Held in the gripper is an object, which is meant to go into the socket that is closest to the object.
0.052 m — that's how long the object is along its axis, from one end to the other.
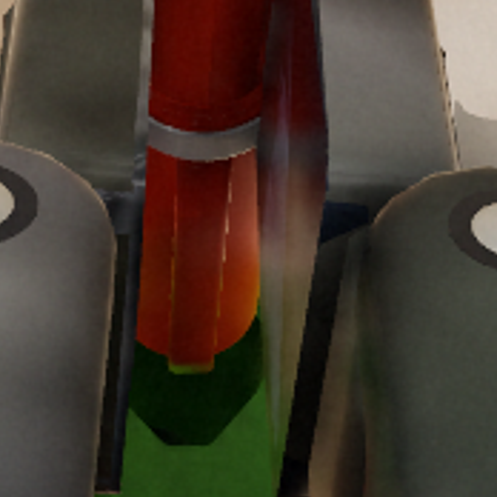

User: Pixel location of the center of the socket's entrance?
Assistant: [183, 358]
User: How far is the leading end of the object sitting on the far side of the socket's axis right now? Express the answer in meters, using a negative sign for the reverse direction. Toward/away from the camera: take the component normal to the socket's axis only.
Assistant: 0.0044
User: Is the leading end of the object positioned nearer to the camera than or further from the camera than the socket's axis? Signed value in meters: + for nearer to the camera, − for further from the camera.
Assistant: -0.0044
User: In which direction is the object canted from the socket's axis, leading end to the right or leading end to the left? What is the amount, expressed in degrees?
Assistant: 5° right
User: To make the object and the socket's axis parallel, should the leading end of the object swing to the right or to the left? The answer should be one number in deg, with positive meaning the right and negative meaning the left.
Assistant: -5
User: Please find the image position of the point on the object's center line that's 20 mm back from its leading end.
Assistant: [196, 176]
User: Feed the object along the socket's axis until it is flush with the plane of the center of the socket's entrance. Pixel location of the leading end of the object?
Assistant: [186, 308]
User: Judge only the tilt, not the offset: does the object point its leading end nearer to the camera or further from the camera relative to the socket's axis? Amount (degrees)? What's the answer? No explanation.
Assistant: 1° further
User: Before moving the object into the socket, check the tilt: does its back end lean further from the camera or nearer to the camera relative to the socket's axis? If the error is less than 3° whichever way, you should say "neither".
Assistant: neither
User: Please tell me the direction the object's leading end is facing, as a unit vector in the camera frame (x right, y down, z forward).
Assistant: [-0.04, 0.46, 0.89]
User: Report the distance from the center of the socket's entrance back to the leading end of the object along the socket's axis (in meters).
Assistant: 0.0005
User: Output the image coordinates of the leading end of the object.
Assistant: [187, 305]
